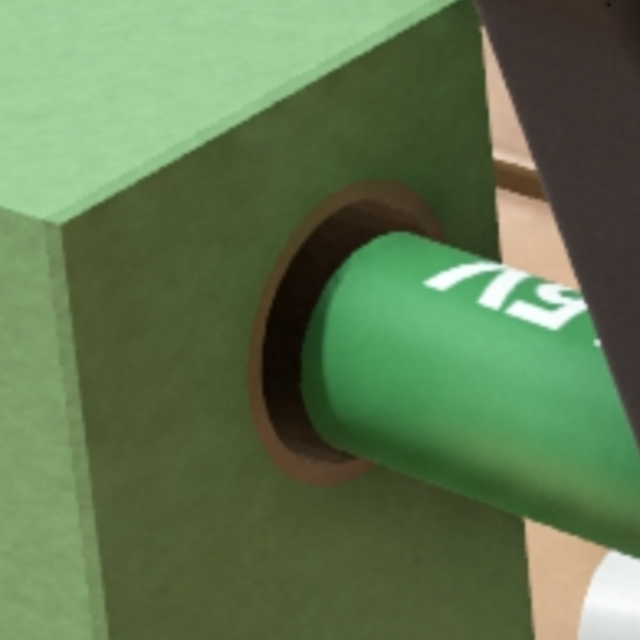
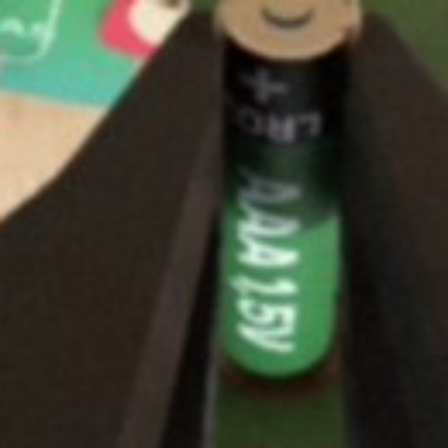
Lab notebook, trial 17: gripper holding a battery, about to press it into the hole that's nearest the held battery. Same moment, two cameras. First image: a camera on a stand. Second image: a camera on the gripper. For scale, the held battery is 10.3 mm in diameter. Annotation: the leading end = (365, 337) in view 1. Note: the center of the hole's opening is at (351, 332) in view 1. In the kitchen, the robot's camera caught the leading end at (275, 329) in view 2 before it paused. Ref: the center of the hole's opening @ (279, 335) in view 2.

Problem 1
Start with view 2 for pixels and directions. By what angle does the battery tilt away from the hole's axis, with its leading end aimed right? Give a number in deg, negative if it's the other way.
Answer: +1

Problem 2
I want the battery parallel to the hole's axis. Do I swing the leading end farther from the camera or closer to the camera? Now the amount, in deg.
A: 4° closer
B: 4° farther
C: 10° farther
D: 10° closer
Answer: B
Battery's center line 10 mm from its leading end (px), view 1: (540, 400)
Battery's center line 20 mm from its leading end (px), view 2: (280, 203)
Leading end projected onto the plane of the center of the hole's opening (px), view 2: (275, 332)
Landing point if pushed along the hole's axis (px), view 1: (357, 335)
